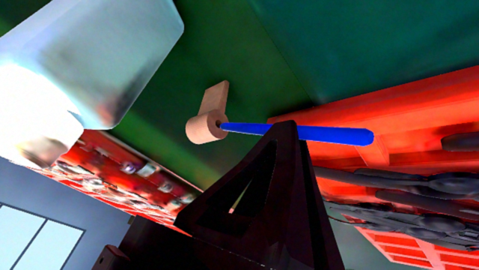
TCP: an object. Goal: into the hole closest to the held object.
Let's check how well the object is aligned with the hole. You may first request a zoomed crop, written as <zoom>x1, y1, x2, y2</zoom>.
<zoom>180, 60, 280, 160</zoom>
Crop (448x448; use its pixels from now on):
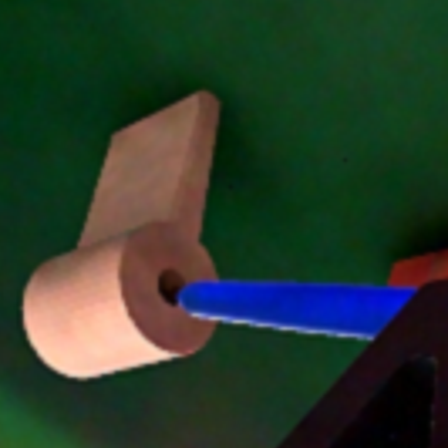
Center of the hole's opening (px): (172, 287)
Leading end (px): (184, 297)
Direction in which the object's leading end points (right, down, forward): [-0.58, -0.07, 0.81]
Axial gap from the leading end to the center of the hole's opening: 3.1 mm
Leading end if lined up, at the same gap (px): (183, 283)
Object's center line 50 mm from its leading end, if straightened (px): (394, 236)
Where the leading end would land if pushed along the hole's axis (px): (173, 300)

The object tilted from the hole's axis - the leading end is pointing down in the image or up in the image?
Up

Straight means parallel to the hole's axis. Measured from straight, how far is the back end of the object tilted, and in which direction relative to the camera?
15°, toward the camera

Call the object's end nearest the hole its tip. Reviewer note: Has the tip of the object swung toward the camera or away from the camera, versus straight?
The tip has swung 15° away from the camera.
